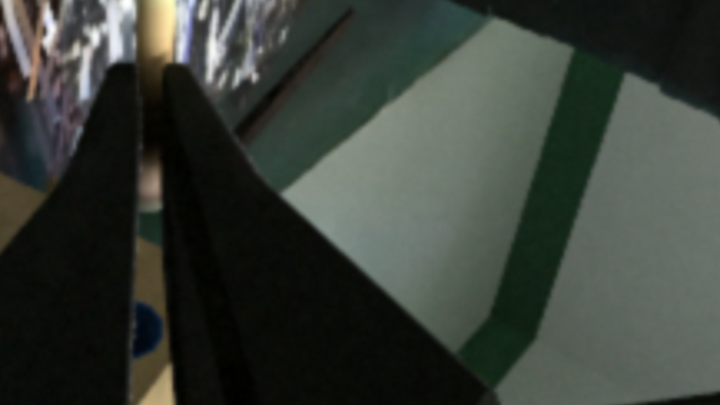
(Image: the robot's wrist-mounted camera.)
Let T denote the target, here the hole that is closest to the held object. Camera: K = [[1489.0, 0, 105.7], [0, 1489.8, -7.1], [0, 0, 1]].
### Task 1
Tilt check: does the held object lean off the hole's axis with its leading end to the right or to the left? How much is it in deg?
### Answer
0.5° left
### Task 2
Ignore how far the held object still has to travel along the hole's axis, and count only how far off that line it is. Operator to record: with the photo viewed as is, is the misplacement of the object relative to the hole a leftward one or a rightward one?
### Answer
Rightward
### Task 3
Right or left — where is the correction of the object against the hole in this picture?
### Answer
Left
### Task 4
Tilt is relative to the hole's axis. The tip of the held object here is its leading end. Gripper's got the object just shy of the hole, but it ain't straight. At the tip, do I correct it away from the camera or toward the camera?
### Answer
Away
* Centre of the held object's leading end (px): [147, 200]
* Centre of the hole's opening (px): [124, 328]
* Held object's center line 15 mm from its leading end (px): [151, 107]
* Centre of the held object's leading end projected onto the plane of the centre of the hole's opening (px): [142, 330]
